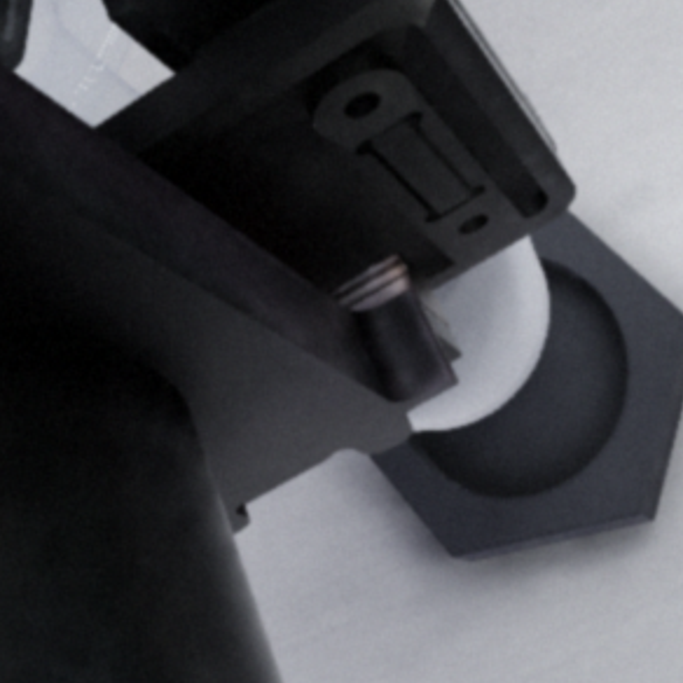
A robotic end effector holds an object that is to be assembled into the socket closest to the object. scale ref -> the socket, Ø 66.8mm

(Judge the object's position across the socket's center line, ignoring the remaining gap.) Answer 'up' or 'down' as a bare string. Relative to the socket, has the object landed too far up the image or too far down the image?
up

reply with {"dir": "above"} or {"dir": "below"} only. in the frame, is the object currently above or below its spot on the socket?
{"dir": "above"}

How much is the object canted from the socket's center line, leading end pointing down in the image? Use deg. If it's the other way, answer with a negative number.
-0.3

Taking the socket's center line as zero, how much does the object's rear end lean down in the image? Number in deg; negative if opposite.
+0.3

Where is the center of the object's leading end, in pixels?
[437, 314]

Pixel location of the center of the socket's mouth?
[504, 371]

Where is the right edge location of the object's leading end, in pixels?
[549, 299]

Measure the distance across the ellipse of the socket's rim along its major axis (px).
245 px

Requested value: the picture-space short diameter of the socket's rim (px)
234 px

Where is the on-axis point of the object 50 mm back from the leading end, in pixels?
[362, 266]

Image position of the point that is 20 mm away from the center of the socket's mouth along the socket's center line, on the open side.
[480, 356]

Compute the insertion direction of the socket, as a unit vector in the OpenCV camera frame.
[0.47, 0.33, 0.82]

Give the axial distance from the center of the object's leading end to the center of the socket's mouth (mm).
16.3 mm

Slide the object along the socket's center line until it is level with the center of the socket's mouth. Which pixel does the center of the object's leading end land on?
[457, 327]
